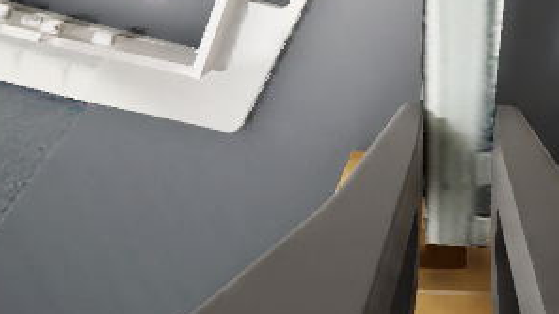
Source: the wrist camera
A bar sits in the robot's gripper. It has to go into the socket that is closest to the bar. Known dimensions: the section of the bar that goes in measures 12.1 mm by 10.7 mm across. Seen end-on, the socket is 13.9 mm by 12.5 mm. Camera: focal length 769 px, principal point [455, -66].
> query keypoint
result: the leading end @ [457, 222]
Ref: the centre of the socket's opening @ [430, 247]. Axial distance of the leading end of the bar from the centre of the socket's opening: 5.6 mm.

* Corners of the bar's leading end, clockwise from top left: [429, 195], [489, 198], [489, 252], [423, 248]
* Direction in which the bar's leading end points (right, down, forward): [-0.03, 0.92, 0.39]
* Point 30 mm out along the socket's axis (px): [435, 72]
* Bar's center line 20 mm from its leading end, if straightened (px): [462, 103]
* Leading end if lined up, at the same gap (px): [431, 215]
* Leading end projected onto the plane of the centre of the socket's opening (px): [456, 255]
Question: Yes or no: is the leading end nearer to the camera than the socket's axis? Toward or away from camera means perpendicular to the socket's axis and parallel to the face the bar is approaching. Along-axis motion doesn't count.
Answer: Yes
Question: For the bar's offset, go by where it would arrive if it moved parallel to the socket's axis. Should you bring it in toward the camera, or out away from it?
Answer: Out away from it
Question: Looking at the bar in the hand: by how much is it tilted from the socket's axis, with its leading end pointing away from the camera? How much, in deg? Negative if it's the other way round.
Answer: 19
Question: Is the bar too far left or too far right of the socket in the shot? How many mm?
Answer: Right, 4.5 mm
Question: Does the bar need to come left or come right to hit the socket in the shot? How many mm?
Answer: Left, 4.5 mm
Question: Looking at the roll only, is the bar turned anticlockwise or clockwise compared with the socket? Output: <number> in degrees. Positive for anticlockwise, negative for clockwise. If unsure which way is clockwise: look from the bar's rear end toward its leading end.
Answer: -1
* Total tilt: 19°
